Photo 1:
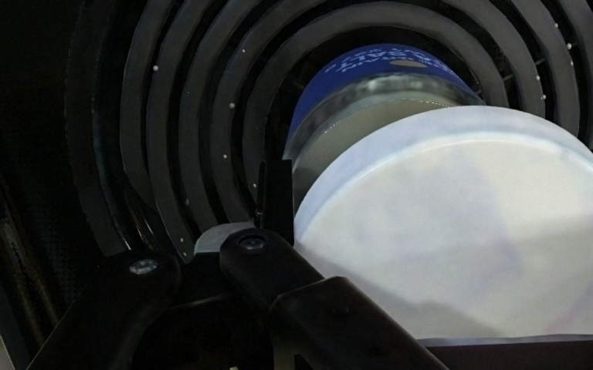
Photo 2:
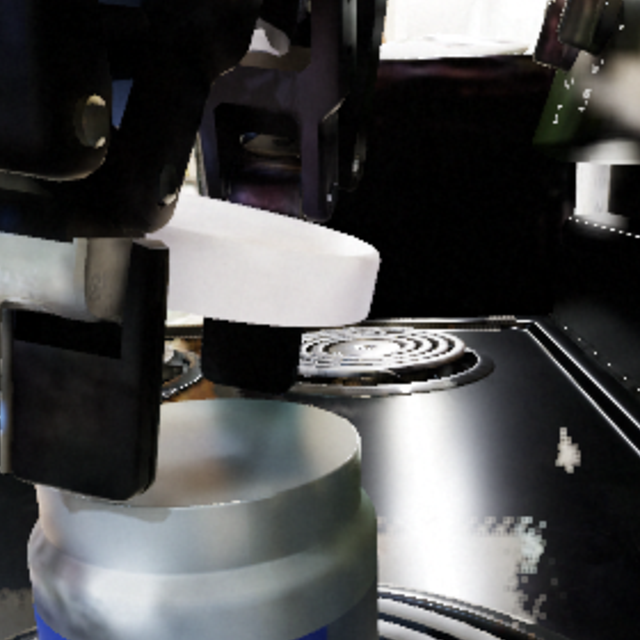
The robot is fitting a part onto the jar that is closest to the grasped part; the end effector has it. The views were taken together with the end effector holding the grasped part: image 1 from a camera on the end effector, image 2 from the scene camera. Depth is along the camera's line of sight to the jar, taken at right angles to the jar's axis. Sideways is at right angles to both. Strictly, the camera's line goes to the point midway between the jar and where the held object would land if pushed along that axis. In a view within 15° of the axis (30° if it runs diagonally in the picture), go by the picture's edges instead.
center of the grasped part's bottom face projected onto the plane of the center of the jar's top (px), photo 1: [429, 207]
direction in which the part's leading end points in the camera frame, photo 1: [-0.03, -0.51, 0.86]

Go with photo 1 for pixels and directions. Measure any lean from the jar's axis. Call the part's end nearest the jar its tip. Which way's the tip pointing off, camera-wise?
Toward the camera.

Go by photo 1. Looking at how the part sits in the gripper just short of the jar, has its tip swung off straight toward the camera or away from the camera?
Its tip has swung 14° toward the camera.
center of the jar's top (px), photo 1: [403, 217]
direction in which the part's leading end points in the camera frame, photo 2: [-0.21, 0.93, 0.31]
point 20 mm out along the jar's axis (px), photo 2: [191, 332]

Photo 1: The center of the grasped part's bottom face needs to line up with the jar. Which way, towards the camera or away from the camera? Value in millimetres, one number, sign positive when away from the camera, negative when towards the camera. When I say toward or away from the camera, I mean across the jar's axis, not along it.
0.3
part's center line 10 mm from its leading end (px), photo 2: [197, 218]
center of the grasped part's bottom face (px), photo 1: [449, 253]
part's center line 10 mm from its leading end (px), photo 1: [460, 283]
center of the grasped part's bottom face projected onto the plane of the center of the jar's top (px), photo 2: [202, 429]

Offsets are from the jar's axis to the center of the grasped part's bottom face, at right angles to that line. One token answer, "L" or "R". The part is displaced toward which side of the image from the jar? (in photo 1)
R
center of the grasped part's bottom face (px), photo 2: [188, 275]
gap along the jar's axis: 29.1 mm
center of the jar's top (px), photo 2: [201, 441]

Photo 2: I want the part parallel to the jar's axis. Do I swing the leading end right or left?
right

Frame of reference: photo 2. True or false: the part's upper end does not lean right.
false

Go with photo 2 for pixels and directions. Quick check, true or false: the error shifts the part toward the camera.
False

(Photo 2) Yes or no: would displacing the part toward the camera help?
Yes

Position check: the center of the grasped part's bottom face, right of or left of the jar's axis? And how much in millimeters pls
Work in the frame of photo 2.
right, 0.4 mm
